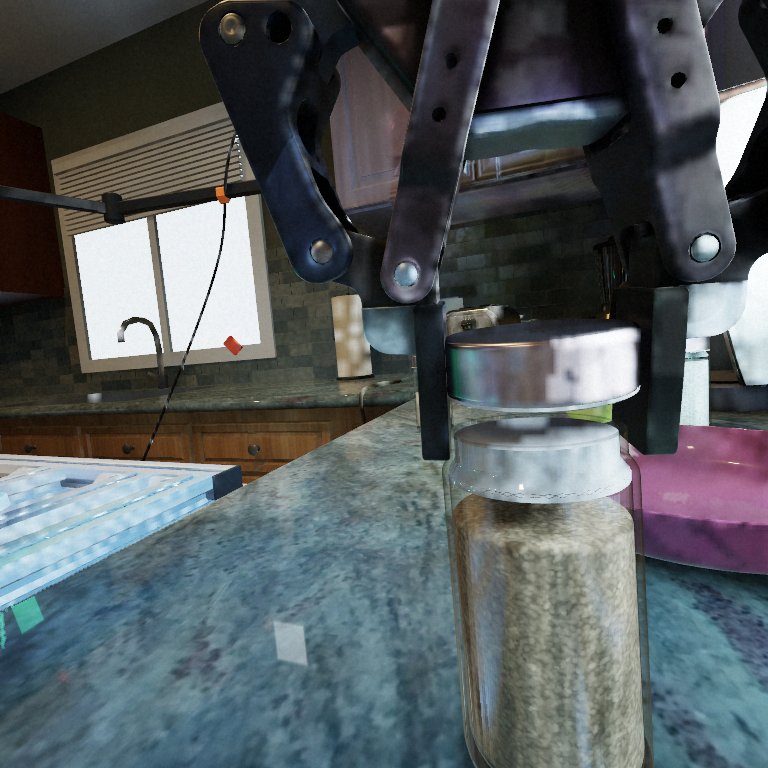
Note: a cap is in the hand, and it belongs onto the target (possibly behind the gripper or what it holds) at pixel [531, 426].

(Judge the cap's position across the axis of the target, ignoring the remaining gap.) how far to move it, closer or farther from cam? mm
closer, 5 mm
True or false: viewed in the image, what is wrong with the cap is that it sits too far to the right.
True
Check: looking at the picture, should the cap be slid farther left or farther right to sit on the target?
Farther left
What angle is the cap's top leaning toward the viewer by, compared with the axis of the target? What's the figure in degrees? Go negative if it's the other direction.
+7
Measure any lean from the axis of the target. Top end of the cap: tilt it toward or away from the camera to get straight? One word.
away
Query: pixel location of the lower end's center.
(535, 388)
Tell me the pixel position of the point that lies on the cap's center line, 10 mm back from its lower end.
(533, 348)
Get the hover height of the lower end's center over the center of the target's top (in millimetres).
9 mm
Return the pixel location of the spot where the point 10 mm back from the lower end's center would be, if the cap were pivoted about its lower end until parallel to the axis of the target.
(533, 347)
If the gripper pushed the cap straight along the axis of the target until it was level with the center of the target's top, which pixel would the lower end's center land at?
(537, 422)
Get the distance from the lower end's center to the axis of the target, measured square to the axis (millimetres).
5 mm
